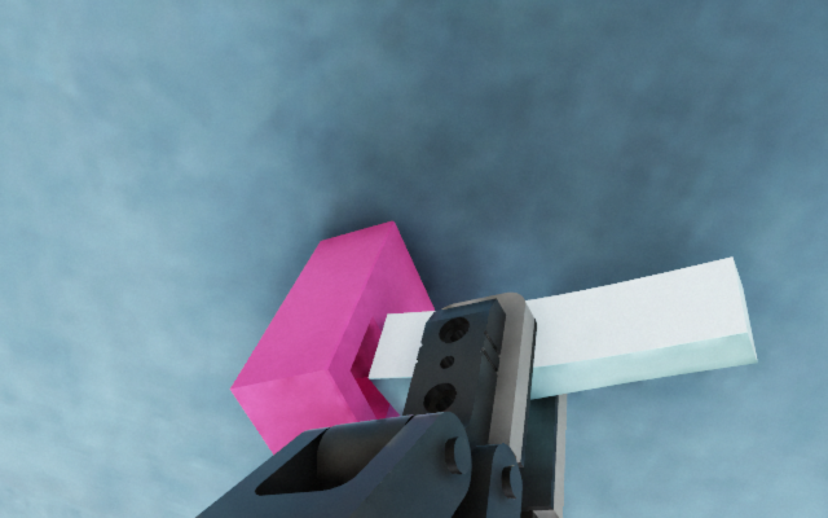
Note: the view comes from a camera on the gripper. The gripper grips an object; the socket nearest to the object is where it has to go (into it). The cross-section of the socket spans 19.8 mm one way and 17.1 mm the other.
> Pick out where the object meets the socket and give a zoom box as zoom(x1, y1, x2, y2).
zoom(320, 58, 780, 518)
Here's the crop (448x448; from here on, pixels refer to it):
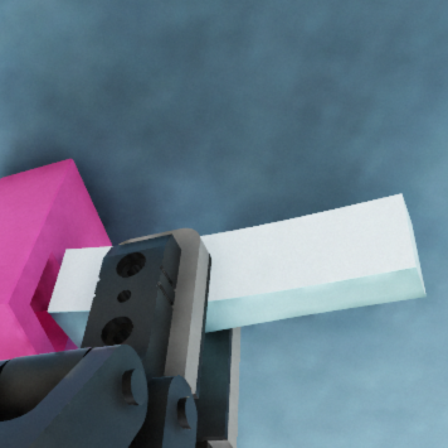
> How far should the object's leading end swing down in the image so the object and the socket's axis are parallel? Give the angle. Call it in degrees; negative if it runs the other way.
0
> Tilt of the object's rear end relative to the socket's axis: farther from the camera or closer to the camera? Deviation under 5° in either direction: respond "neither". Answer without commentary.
Closer
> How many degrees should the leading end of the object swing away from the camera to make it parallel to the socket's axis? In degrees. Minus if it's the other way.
-7
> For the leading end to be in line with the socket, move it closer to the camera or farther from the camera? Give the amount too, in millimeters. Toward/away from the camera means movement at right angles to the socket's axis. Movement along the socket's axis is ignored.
Closer, 6.5 mm
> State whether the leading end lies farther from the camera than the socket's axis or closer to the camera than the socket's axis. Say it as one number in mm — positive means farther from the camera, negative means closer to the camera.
+6.5
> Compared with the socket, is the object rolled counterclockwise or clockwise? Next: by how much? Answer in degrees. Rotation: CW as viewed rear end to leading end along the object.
Counterclockwise, 11°
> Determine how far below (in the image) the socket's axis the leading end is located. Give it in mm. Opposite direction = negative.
-0.1
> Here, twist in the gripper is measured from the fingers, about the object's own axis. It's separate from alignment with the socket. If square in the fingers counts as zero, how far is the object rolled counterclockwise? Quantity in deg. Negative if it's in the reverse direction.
0
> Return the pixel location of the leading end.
(74, 300)
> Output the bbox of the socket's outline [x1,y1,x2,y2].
[29, 250, 78, 361]
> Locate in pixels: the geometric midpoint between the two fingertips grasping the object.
(173, 297)
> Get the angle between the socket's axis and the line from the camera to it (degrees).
64°
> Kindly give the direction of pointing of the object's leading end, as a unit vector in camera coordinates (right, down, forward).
[-0.86, 0.23, 0.46]
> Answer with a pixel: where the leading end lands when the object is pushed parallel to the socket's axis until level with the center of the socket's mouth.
(67, 301)
